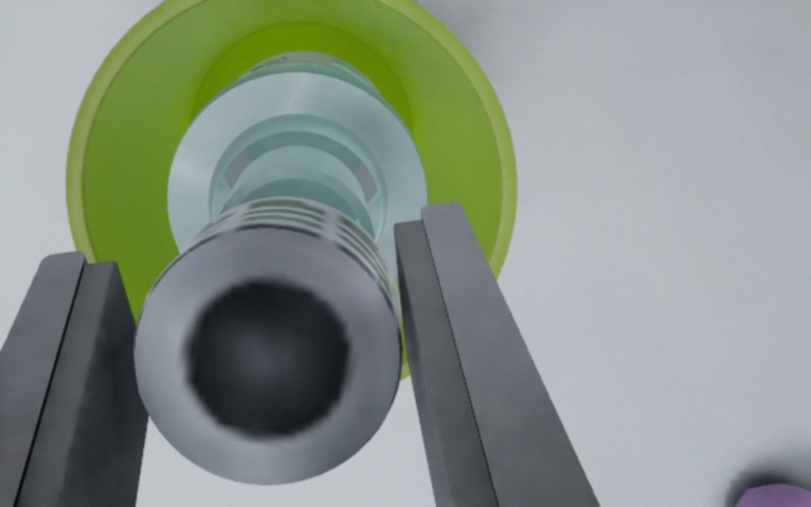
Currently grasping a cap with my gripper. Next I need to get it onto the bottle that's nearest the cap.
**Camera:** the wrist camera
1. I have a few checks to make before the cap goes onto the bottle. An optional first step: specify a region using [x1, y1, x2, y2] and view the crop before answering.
[90, 107, 490, 507]
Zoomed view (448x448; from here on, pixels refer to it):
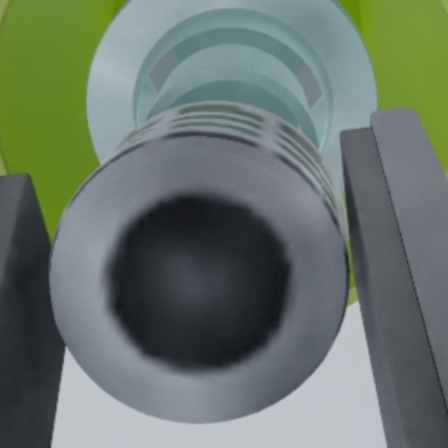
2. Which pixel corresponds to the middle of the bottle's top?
(229, 157)
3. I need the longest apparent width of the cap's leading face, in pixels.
261 px
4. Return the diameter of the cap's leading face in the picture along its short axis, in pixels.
253 px
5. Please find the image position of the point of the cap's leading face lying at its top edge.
(214, 100)
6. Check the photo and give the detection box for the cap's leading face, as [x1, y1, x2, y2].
[86, 101, 346, 355]
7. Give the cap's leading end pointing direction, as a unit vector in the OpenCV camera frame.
[-0.06, -0.13, 0.99]
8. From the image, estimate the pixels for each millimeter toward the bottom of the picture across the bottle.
8.8
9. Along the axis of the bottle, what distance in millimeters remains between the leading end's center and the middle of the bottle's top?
Can't tell exactly when looking along the axis: roughly 3 to 16 mm. A look from the side would help.
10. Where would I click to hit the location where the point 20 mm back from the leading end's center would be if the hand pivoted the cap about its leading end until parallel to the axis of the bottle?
(211, 298)
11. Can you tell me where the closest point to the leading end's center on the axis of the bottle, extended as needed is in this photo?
(228, 173)
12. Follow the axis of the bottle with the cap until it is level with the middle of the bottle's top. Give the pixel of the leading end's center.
(219, 210)
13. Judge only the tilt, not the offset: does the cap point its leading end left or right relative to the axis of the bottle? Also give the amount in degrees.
right, 2°
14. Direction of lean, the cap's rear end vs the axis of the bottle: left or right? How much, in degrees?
left, 2°
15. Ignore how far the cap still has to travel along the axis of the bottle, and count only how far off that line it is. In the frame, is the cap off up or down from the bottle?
down
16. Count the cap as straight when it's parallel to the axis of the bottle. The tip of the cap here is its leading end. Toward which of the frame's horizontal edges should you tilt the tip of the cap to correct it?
Toward the top edge
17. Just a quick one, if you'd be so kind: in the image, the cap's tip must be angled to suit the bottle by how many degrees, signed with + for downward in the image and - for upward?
-6°
